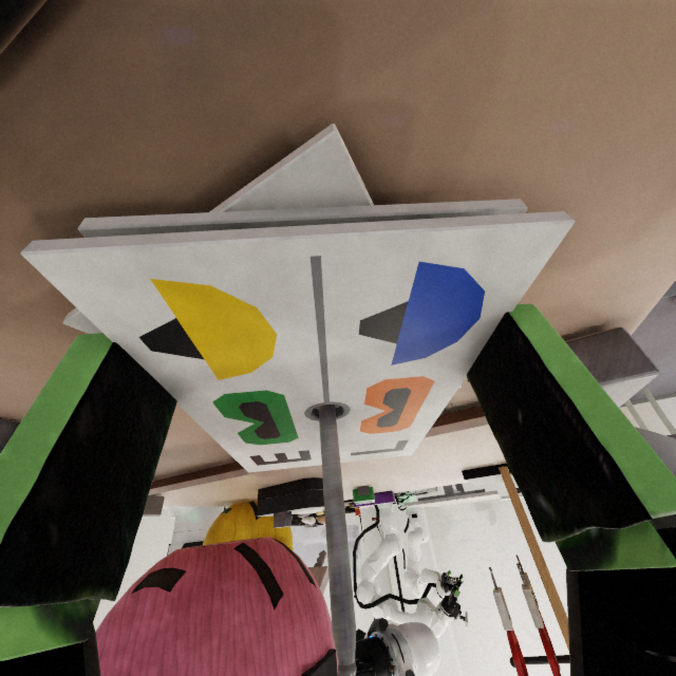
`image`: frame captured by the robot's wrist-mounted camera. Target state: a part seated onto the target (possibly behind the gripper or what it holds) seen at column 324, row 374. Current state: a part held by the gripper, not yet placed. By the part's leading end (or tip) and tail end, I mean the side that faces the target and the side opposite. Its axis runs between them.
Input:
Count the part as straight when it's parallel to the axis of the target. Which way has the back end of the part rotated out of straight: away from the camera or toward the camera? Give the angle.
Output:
Toward the camera, 4°
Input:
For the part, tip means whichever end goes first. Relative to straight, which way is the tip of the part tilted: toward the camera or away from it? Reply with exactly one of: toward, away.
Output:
away
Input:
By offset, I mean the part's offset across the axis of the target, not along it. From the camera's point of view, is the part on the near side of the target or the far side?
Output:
The near side.
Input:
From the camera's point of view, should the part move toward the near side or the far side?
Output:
Toward the far side.
